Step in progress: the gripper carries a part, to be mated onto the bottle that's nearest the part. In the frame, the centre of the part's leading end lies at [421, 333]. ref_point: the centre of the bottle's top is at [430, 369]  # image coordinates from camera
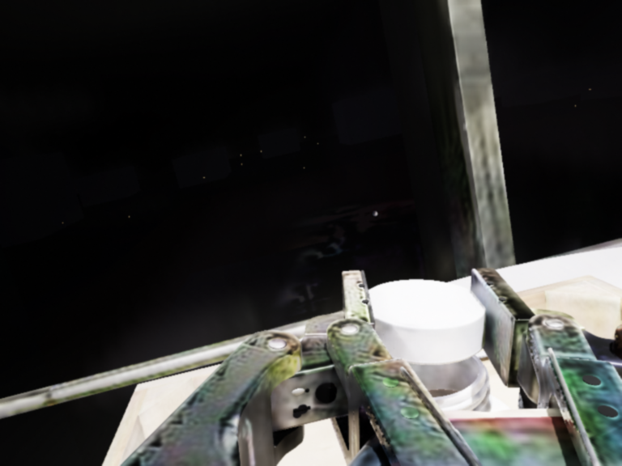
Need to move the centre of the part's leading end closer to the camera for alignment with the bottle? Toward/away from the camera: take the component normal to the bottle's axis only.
no

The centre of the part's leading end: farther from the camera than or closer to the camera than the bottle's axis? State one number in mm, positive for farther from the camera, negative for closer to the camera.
-3

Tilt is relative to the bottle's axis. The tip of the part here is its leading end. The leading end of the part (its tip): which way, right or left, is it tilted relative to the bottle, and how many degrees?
Left, 9°

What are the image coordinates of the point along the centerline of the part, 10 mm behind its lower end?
[421, 305]

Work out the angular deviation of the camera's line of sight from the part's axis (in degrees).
64 deg

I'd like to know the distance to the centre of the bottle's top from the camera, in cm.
17.9 cm

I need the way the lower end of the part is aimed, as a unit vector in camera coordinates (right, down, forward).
[0.04, 0.97, 0.26]

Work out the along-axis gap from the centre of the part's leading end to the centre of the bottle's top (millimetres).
15 mm

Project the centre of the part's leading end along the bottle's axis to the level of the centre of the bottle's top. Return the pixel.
[427, 375]
